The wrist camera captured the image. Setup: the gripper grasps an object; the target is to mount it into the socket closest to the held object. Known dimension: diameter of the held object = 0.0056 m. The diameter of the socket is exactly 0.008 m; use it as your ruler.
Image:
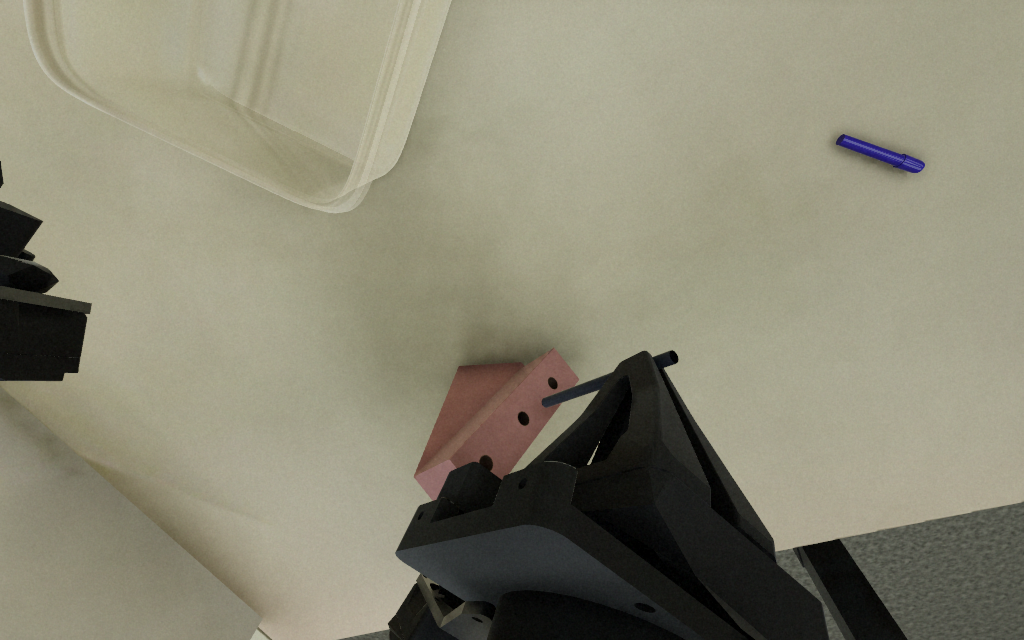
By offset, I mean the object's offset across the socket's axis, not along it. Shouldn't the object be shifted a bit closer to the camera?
No

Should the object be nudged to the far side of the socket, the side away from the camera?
Yes

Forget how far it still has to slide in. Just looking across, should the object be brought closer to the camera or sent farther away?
farther away

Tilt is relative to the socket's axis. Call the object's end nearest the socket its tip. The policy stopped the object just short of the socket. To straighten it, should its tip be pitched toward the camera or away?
Its tip should be pitched toward the camera.

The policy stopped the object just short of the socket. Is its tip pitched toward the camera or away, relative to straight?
Its tip is pitched away from the camera.

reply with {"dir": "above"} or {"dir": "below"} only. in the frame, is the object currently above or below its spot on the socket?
{"dir": "above"}

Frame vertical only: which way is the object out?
Toward the top

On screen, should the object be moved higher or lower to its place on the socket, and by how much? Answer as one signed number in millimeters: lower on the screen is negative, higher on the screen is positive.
-2 mm

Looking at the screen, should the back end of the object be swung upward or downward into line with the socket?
upward

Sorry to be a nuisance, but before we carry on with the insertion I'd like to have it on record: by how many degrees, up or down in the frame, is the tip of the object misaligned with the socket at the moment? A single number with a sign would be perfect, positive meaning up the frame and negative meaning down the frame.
+4.8°
